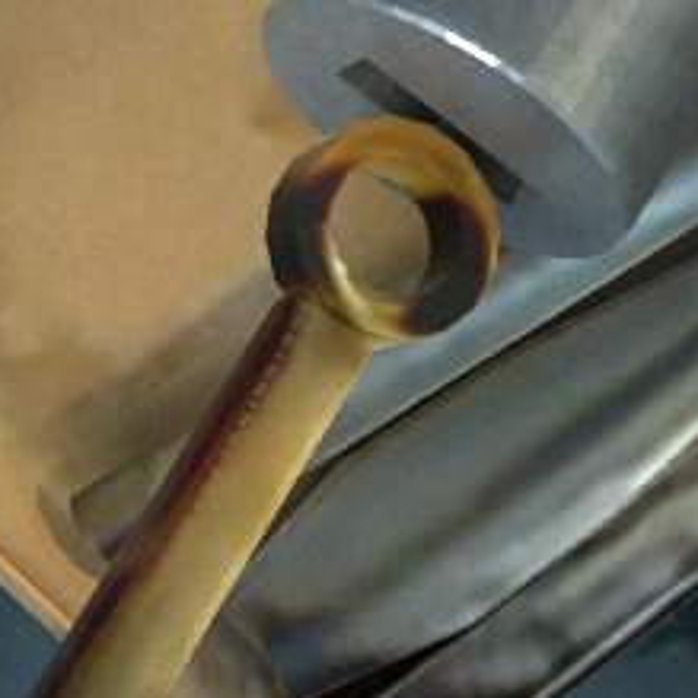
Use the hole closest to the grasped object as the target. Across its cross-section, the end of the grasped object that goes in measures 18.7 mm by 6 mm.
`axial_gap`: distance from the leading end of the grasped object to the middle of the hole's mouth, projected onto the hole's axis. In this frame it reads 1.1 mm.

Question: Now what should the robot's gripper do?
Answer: Tilt the grasped object's back end 5° to the far side, pivoting on its leading end. Then slide it straight in.
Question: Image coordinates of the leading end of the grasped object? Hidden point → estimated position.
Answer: (434, 147)
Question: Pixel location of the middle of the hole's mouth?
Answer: (438, 133)
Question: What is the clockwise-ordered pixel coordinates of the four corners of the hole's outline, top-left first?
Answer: (335, 73), (365, 56), (543, 195), (508, 207)
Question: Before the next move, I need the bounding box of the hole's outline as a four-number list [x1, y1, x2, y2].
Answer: [335, 56, 543, 207]
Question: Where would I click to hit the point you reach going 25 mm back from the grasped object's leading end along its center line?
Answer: (291, 383)
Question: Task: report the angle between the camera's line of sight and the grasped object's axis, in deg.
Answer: 63
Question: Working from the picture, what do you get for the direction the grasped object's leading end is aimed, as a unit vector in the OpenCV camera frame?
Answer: [0.51, -0.80, 0.31]
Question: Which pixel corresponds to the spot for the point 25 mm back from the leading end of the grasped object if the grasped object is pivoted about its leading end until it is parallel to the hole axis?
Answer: (281, 385)
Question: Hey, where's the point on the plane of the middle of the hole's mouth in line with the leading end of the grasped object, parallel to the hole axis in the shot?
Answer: (441, 137)
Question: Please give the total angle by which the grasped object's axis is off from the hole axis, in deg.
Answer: 5
